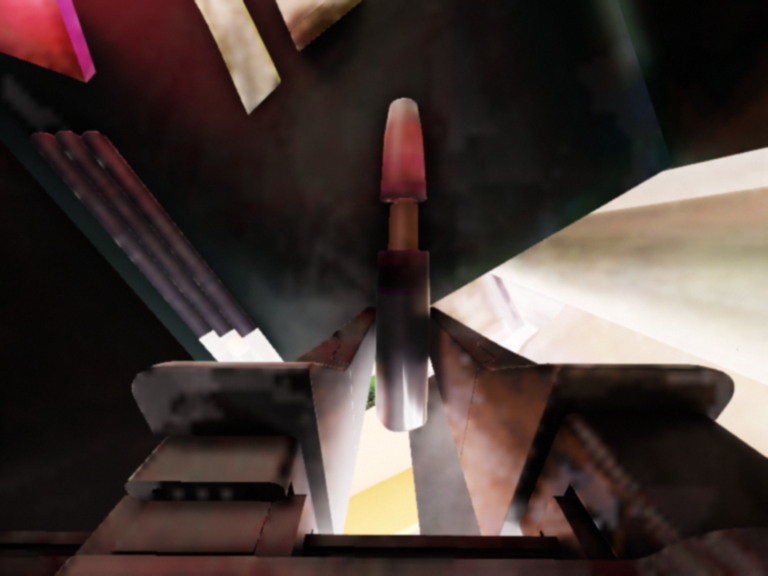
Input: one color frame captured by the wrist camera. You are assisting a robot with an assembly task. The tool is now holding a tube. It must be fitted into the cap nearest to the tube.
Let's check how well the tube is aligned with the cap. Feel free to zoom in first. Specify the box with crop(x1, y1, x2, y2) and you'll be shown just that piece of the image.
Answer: crop(350, 180, 500, 330)
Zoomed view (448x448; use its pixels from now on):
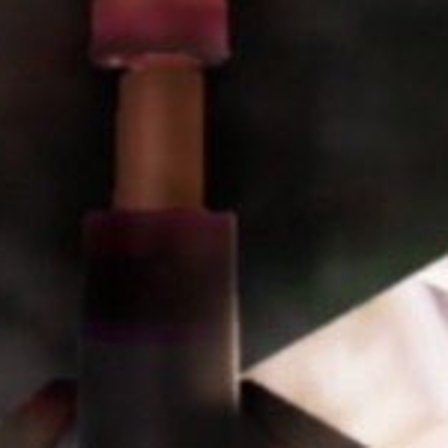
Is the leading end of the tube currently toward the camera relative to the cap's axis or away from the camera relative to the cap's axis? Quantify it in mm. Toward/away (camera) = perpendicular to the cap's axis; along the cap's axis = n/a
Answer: Hard to tell from this view: somewhere between 8 mm toward and 6 mm away. I'd look again from closer, or from another side.
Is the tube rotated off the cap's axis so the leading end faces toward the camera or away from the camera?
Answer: Away
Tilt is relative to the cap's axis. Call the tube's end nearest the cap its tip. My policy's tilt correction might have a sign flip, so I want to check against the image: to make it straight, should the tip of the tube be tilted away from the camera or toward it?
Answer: The tip should be tilted toward the camera.
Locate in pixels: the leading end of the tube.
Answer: (161, 74)
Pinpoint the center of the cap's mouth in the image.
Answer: (159, 62)
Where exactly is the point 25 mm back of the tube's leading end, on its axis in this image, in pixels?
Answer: (158, 255)
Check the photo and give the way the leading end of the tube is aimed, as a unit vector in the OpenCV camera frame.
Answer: [0.01, -1.00, -0.08]
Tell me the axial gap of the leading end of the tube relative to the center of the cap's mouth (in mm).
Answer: 2 mm
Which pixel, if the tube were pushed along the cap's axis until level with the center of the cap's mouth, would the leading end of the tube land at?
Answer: (161, 60)
